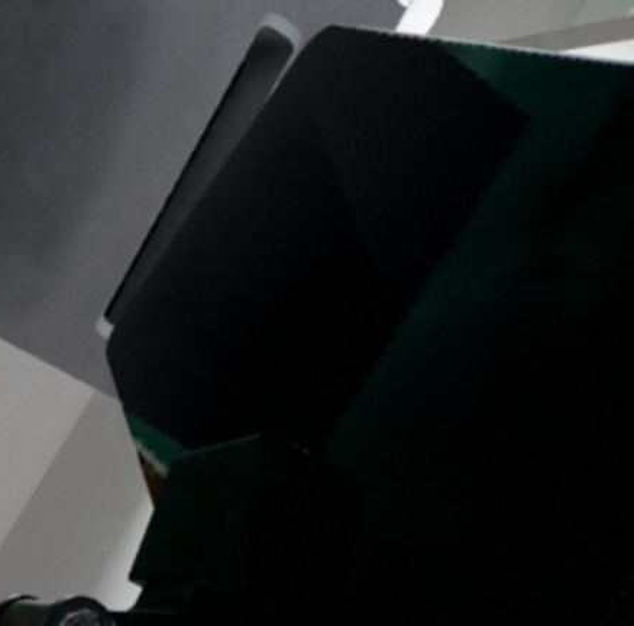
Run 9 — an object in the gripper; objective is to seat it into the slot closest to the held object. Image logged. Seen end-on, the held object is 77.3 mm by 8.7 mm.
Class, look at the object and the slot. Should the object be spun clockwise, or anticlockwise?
anticlockwise
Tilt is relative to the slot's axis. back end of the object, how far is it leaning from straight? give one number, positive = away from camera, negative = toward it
-8°
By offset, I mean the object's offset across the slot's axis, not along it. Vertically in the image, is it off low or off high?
Low
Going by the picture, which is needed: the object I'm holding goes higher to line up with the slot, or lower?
higher
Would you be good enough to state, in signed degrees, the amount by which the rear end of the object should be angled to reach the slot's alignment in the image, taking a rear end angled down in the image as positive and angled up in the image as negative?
-11°
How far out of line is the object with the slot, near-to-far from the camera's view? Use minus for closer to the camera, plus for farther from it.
-7.7 mm
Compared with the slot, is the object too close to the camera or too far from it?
Too close
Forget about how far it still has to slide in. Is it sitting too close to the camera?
Yes
